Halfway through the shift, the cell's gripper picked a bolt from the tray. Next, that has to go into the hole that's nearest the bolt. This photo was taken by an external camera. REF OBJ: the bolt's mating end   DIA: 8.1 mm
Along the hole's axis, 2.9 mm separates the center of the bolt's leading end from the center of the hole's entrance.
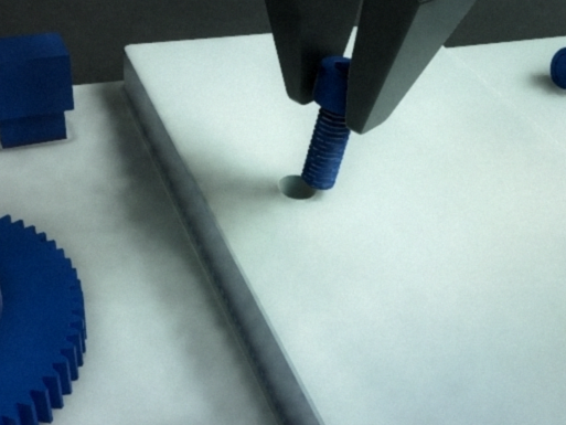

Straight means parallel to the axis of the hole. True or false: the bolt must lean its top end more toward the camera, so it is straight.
True

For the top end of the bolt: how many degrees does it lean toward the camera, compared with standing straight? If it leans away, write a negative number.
-7°

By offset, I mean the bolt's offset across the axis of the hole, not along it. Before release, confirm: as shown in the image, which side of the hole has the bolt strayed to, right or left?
Right

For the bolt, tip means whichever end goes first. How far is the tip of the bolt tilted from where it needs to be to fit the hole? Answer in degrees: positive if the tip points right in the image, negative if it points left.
-4°
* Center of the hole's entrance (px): (297, 186)
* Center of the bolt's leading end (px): (317, 180)
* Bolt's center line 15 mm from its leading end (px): (333, 124)
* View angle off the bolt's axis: 60°
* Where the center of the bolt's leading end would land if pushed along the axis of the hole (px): (315, 190)
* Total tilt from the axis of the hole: 8°
